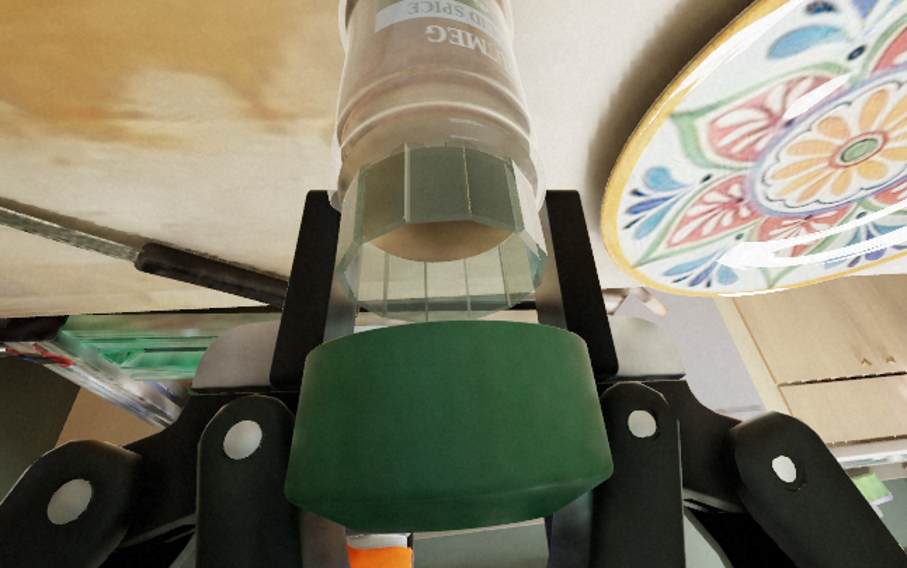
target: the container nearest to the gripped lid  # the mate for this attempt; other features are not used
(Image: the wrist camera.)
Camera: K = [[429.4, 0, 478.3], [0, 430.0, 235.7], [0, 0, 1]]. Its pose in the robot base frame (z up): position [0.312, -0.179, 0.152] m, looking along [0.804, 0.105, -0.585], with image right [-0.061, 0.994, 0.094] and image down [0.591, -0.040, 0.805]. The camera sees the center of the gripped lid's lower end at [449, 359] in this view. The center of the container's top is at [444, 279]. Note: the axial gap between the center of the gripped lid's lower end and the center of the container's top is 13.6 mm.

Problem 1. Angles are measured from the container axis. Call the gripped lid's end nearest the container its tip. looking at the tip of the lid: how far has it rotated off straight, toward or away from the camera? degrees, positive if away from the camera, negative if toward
-8°

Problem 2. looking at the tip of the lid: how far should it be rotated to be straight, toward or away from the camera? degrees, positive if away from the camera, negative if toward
+8°

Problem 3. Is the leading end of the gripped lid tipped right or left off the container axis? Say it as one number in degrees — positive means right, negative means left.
1

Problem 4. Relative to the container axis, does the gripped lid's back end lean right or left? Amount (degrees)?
Left, 1°

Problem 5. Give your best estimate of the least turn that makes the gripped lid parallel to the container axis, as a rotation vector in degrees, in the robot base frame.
[-1, -8, 0]

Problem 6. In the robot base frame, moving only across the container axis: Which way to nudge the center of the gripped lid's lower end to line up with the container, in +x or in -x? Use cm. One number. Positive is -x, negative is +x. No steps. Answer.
0.00

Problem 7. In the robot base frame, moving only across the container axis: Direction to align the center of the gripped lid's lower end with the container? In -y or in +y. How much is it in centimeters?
-y, 0.02 cm
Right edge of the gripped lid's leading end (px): [581, 351]
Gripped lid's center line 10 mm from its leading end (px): [452, 433]
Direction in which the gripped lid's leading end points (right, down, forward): [-0.06, -0.88, 0.46]
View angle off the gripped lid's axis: 78°
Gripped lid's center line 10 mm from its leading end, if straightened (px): [453, 431]
